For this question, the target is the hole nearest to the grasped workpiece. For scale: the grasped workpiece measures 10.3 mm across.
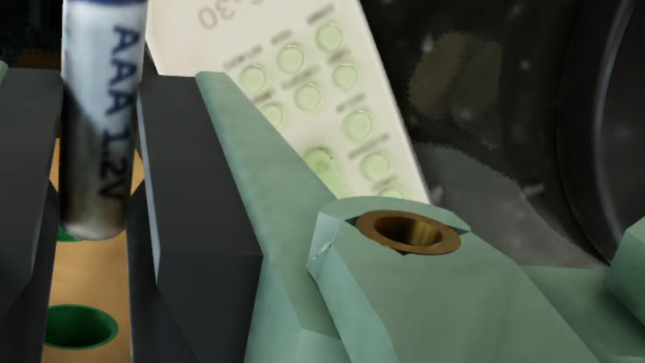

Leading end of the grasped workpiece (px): (92, 225)
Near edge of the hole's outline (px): (69, 347)
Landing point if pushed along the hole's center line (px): (86, 325)
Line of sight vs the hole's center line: 61 deg
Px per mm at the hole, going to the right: 6.5
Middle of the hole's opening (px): (71, 325)
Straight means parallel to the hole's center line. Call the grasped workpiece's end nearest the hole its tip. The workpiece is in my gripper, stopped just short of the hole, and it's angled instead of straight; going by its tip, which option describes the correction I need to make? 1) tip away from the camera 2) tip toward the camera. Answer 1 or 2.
2
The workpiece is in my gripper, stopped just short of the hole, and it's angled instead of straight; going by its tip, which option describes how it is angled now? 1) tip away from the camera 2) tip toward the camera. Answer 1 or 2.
1
